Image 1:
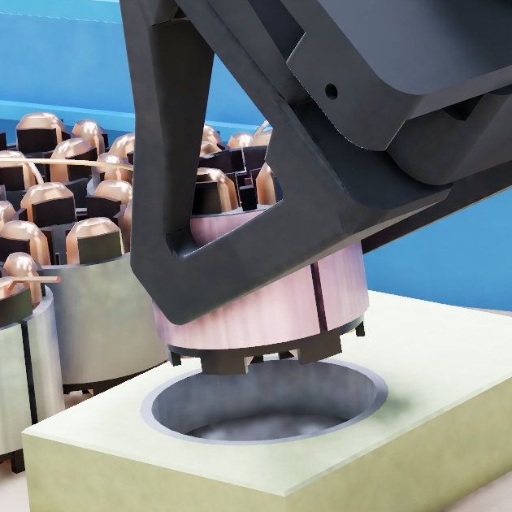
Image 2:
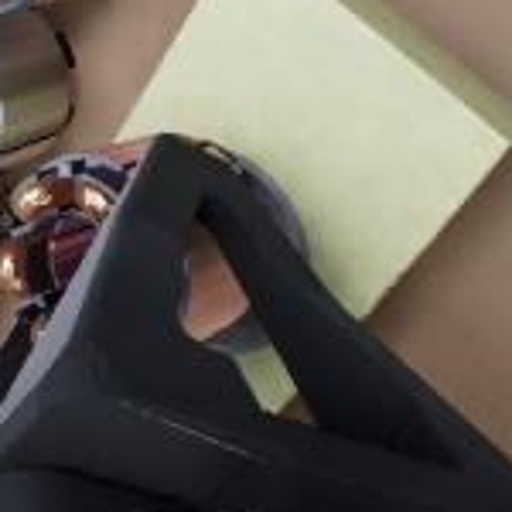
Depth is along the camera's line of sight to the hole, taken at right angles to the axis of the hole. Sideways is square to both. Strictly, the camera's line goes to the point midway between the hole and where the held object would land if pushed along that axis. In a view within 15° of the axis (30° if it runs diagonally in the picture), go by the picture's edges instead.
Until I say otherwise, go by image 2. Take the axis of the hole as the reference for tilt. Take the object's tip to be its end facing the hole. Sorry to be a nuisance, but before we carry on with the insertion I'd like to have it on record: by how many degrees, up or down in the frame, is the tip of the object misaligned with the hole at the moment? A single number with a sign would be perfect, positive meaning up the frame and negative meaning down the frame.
-6°
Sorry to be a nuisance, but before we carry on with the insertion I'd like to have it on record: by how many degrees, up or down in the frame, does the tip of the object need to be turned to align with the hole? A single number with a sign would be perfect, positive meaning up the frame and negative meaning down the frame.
+6°
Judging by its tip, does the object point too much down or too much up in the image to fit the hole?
down
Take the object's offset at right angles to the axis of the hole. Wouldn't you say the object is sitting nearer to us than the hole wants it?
Yes
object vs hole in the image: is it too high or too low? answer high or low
high
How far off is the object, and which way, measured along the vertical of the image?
5.4 mm toward the top
